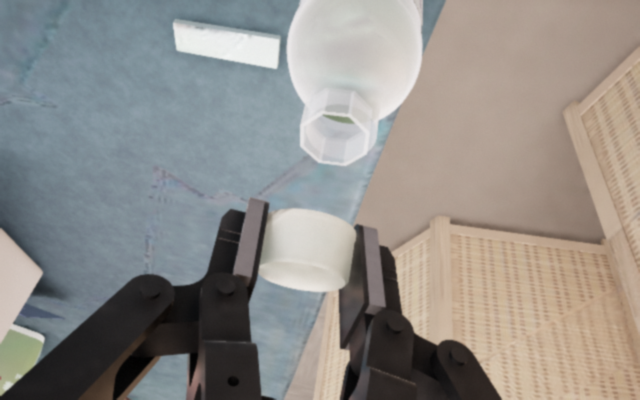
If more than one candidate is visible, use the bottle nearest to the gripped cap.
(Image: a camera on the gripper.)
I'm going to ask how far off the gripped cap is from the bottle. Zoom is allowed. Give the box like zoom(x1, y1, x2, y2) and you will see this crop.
zoom(210, 20, 490, 300)
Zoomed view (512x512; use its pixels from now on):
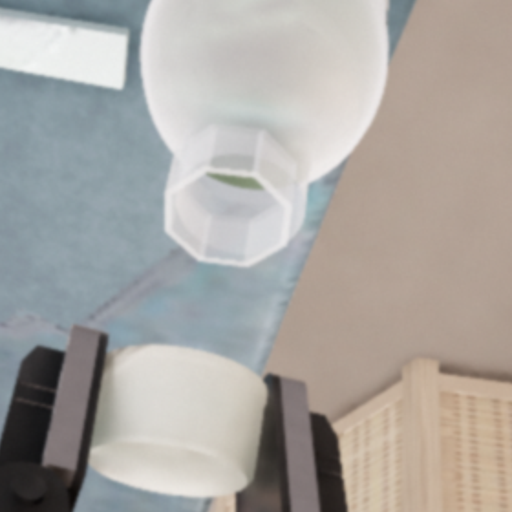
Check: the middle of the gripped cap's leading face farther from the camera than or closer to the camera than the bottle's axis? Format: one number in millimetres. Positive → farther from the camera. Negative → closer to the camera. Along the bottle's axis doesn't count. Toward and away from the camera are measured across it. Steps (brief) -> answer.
Leading end at [181, 382], bottle at [227, 218]
Gap along the axis ≈ 31.3 mm
Pushed straight on, it lands at [203, 264]
Its miss has a component of 49.2 px farther from the camera
Scale that way ≈ 3.71 px/mm
Offset = 49.2 / 3.71 = 13.3 mm
So: 13.3
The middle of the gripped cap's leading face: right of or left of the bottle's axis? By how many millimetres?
left, 3.1 mm
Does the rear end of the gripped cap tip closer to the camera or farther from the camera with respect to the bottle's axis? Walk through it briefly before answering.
Leading end at [181, 382]
10 mm back along its center line: [172, 433]
If it were straight, that would be at [173, 425]
The difference has a component of 9.9 px farther from the camera
At about 3.36 px/mm, that's 9.9 / 3.36 = 2.9 mm
Its rear end leans asin(2.9 / 10) = 17° that way, so its leading end points closer to the camera
So: farther
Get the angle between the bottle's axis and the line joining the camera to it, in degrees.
41°
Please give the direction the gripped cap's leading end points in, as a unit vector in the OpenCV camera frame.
[0.15, -0.89, 0.42]
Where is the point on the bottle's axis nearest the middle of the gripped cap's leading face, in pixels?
[207, 337]
